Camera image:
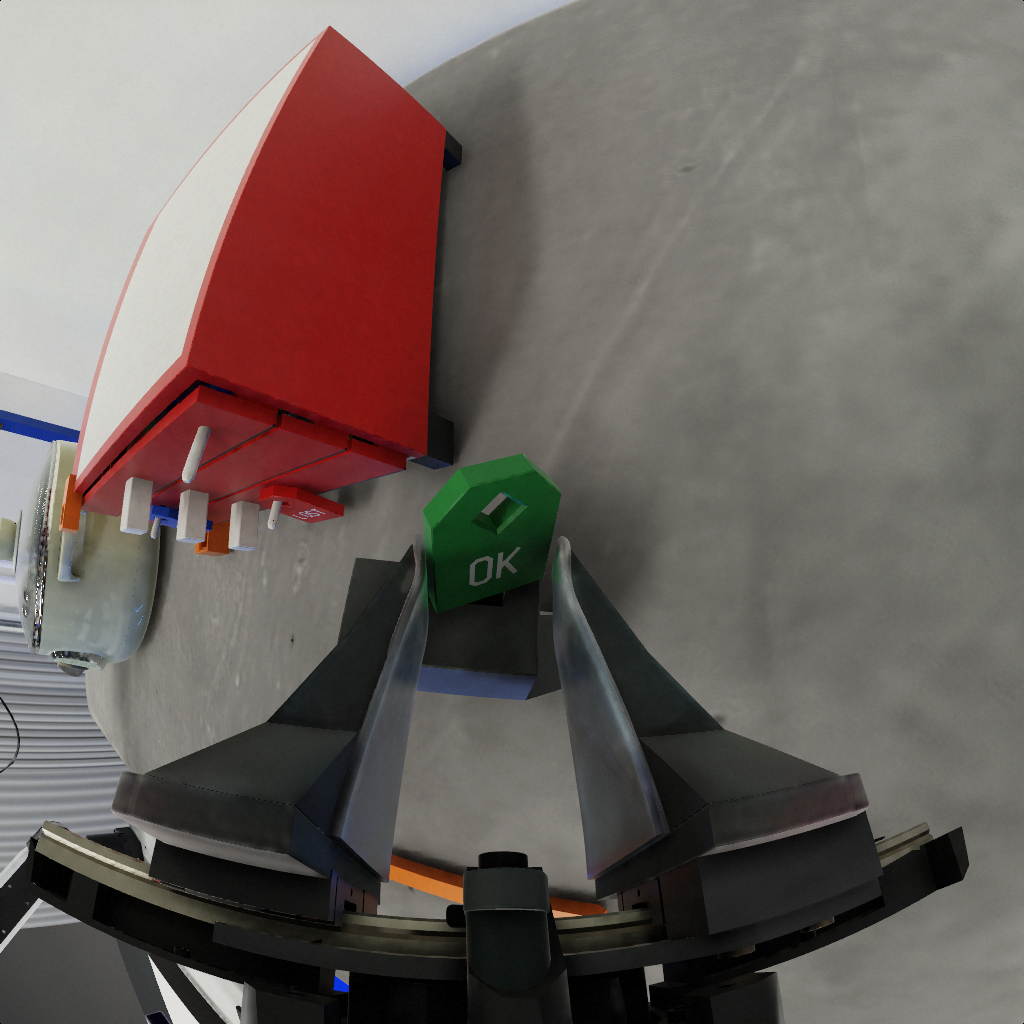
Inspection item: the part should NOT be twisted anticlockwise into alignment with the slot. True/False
True

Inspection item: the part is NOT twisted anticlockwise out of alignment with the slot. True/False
False

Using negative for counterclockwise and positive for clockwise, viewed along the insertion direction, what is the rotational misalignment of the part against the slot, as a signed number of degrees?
-28°

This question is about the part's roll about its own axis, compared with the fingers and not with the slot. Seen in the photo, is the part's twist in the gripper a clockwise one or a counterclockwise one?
It's a counterclockwise twist.

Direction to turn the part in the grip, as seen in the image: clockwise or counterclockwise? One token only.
clockwise

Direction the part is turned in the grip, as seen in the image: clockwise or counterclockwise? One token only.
counterclockwise

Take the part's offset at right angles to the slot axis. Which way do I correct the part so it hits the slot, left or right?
left

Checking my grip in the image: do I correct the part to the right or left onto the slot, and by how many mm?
Left, 10.7 mm

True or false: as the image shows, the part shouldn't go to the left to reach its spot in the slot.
False

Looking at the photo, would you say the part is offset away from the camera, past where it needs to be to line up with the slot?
No

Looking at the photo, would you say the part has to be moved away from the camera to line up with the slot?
Yes

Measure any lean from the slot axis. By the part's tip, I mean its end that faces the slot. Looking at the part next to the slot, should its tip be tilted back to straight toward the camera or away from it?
Its tip should be tilted back away from the camera.
